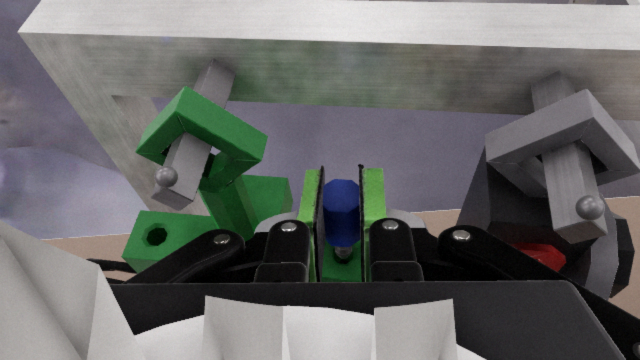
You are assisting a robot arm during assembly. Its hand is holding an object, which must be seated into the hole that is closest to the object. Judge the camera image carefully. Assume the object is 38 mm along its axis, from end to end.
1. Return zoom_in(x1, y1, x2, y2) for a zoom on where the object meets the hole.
zoom_in(300, 200, 400, 300)
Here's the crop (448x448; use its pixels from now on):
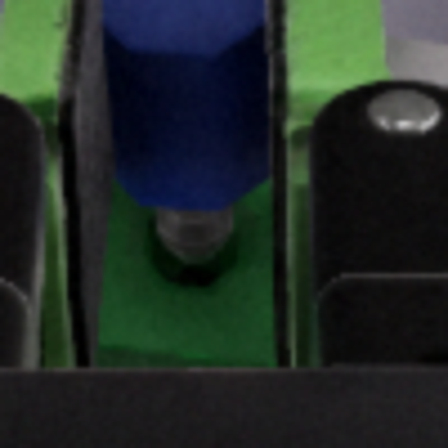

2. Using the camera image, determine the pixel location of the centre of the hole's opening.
[192, 234]

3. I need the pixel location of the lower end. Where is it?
[195, 248]

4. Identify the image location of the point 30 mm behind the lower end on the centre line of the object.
[185, 40]

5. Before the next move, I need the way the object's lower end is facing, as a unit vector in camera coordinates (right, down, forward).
[0.06, 0.68, 0.73]

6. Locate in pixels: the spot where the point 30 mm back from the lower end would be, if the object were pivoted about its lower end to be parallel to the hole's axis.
[183, 88]

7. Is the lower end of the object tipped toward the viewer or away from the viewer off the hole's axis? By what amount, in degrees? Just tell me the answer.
toward, 9 degrees

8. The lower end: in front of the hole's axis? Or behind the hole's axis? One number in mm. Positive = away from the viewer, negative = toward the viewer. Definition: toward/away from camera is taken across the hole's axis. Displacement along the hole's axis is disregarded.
-2.8

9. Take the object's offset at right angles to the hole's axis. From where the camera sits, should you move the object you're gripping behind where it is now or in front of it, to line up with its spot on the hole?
Behind
